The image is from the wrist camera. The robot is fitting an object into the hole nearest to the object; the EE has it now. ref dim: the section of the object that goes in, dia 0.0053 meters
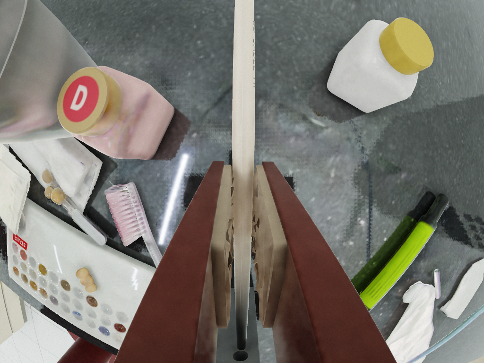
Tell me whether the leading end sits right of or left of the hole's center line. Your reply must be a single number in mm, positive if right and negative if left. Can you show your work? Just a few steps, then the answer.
Leading end at [241, 348], hole at [240, 355]
Gap along the axis ≈ 0.3 mm
Pushed straight in, it lands at [241, 349]
Its miss has a component of 1.9 px right
Scale that way ≈ 2.24 px/mm
Offset = 1.9 / 2.24 = 0.8 mm
Answer: 0.8
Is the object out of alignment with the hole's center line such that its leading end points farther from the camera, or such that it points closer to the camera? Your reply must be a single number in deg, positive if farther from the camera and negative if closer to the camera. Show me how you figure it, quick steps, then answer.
Leading end at [241, 348]
50 mm back along its center line: [242, 261]
If it were straight, that would be at [229, 252]
The difference has a component of 8.6 px closer to the camera
At about 1.07 px/mm, that's 8.6 / 1.07 = 8.0 mm
Its back end leans asin(8.0 / 50) = 9° that way, so its leading end points farther from the camera
Answer: 9
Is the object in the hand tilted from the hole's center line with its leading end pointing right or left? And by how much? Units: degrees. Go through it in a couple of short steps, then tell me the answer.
Leading end at [241, 348]
50 mm back along its center line: [242, 261]
If it were straight, that would be at [229, 252]
The difference has a component of 11.0 px right
At about 2.82 px/mm, that's 11.0 / 2.82 = 3.9 mm
Its back end leans asin(3.9 / 50) = 4° that way, so its leading end points left
Answer: Left, 4 degrees
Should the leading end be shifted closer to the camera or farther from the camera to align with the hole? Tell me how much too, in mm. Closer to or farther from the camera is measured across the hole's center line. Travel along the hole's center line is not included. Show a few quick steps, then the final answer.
Leading end at [241, 348], hole at [240, 355]
Gap along the axis ≈ 0.3 mm
Pushed straight in, it lands at [241, 349]
Its miss has a component of 6.8 px farther from the camera
Scale that way ≈ 1.47 px/mm
Offset = 6.8 / 1.47 = 4.6 mm
Answer: Closer, 4.6 mm
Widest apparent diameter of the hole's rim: 16 px
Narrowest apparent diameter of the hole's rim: 10 px
